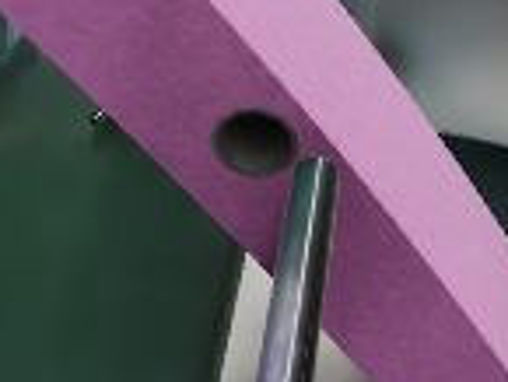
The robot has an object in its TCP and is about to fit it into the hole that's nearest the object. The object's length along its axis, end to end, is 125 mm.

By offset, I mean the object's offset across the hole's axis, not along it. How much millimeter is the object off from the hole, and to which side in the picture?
7.7 mm to the right
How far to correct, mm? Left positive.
7.7 mm
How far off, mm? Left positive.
-7.7 mm
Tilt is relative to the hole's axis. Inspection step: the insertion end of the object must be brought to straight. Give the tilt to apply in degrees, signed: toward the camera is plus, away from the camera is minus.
-9°
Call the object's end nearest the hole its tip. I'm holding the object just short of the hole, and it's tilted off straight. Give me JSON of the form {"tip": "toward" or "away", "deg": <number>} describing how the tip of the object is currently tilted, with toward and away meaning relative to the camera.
{"tip": "toward", "deg": 9}
